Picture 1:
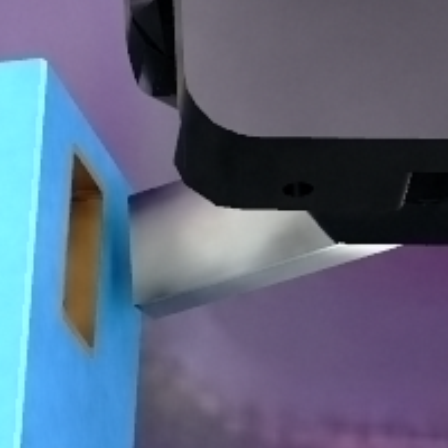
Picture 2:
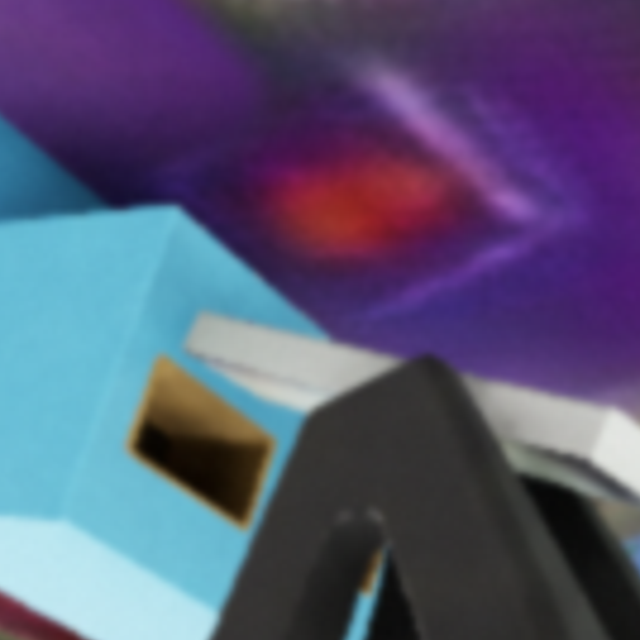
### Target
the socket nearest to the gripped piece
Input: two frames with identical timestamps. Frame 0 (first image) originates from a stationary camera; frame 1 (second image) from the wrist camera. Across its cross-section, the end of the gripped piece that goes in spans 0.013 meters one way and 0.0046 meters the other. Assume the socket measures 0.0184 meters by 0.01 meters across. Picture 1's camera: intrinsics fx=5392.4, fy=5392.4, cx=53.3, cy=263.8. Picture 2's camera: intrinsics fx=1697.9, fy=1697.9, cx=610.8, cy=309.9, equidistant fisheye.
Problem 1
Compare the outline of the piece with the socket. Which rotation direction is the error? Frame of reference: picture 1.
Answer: Counterclockwise
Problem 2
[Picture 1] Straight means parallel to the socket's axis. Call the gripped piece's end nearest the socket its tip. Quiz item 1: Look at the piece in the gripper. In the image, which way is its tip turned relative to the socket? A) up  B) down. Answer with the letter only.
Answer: B
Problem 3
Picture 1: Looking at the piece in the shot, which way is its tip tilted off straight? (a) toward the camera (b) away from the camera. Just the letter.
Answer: b
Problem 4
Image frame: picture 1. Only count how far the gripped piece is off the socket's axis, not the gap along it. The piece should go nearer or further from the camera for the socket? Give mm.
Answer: Nearer, 9.1 mm.
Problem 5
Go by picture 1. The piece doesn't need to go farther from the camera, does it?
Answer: No, it doesn't.
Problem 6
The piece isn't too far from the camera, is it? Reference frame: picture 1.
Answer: Yes, it is.
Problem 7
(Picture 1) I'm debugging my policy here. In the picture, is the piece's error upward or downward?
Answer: Downward
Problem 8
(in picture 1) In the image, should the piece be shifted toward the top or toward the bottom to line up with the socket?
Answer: Toward the top
